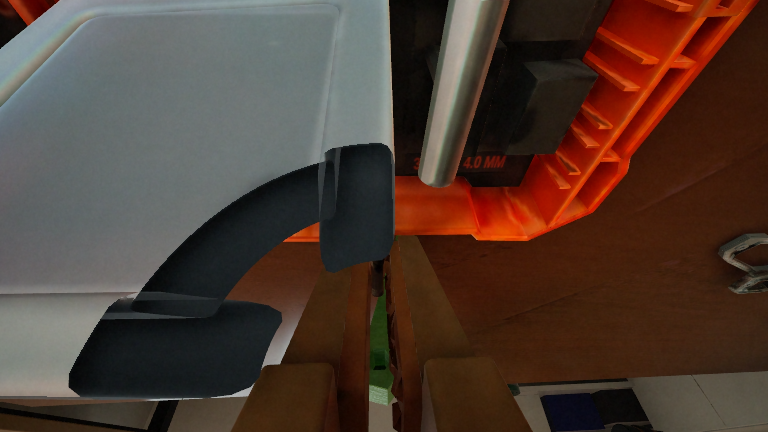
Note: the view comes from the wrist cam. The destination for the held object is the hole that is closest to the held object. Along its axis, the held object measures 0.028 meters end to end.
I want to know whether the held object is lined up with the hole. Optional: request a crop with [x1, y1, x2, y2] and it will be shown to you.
[300, 230, 460, 390]
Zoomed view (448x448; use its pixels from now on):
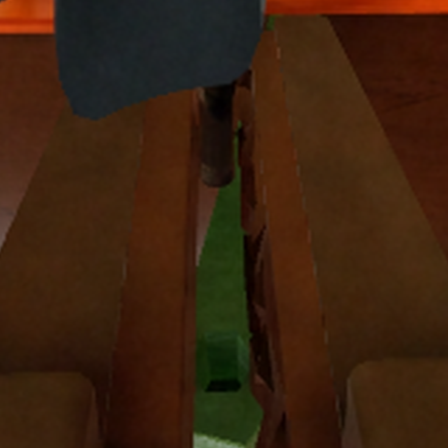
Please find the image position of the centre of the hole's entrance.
[221, 360]
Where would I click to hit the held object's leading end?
[217, 178]
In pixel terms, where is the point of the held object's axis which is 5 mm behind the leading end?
[216, 127]
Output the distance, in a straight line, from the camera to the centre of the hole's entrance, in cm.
8.2 cm
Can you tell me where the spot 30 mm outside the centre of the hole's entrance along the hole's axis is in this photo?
[210, 224]
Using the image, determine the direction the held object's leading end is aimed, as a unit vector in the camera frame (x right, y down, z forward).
[0.01, 0.92, 0.40]
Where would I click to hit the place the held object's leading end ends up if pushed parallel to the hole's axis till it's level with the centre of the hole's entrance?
[222, 268]
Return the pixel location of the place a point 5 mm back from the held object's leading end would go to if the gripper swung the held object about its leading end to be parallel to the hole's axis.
[215, 148]
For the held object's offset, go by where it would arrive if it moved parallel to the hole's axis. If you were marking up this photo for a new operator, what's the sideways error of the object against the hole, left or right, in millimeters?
Right, 0.7 mm
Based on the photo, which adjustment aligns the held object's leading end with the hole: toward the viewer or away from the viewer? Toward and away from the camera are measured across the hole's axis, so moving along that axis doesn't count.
toward
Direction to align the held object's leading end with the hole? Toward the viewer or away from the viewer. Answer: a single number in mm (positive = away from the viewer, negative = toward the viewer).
-8.5
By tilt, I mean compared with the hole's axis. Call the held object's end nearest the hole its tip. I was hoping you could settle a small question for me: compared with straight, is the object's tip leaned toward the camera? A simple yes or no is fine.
Yes
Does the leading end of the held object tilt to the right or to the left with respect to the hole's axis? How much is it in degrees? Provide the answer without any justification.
left, 2.1°
